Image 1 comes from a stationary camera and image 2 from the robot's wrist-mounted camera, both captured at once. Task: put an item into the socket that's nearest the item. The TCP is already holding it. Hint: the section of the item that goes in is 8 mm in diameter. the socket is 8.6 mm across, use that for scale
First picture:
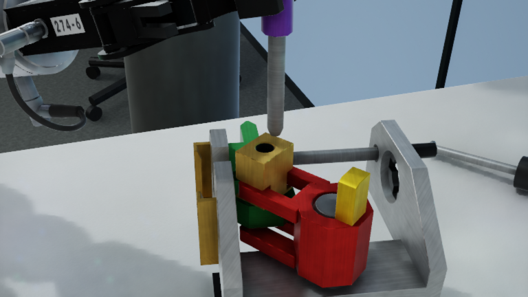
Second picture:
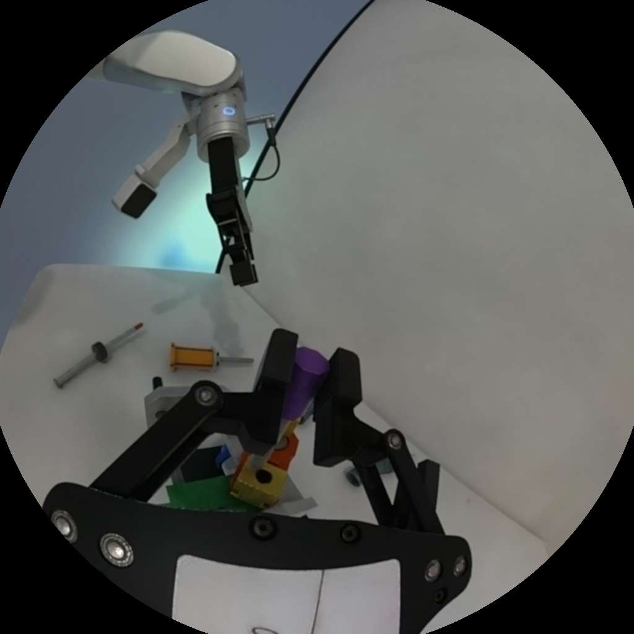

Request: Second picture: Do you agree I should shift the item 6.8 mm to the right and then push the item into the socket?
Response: Yes. It's already straight, so go ahead.
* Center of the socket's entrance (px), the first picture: (264, 147)
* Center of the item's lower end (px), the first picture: (275, 134)
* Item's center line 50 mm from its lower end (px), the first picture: (276, 36)
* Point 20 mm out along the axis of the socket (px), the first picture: (265, 111)
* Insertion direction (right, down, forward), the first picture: [-0.02, 0.85, 0.53]
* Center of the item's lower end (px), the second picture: (255, 465)
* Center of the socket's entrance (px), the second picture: (263, 476)
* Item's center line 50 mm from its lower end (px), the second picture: (284, 410)
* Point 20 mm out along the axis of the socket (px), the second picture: (274, 460)
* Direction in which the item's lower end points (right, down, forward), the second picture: [-0.40, 0.84, 0.36]
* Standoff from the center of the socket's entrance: 4.8 mm
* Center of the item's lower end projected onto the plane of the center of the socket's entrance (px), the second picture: (253, 469)
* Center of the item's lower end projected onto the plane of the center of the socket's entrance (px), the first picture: (274, 142)

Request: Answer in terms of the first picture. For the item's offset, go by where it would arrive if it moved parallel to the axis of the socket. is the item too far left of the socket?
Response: no

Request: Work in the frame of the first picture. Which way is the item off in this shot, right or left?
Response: It's off to the right.
